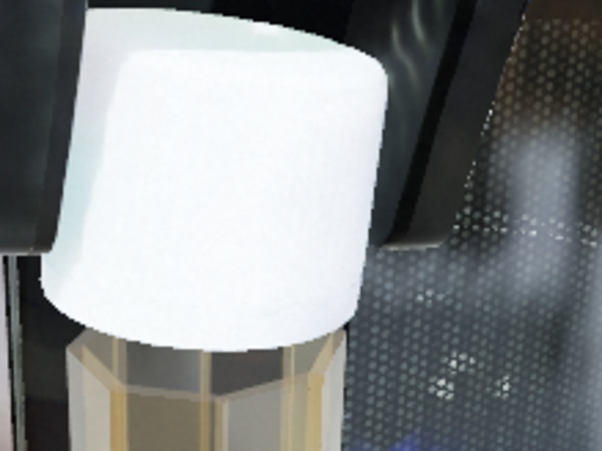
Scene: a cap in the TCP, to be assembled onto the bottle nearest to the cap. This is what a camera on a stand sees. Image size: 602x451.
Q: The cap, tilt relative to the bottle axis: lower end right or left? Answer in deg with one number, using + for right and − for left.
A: -6
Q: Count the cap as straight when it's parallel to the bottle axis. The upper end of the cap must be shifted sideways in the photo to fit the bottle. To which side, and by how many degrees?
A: Left, 6°
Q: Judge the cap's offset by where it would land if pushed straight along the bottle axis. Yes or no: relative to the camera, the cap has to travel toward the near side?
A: Yes
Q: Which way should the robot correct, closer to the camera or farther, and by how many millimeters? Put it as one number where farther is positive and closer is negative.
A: -3.9 mm
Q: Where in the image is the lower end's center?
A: (206, 285)
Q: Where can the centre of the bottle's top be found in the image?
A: (212, 338)
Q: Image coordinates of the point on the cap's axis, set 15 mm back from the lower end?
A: (223, 140)
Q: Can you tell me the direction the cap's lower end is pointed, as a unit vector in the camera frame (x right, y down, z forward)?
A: [-0.19, 0.94, 0.27]
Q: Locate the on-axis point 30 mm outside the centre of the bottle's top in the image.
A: (214, 31)
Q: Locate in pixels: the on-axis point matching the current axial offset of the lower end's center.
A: (212, 301)
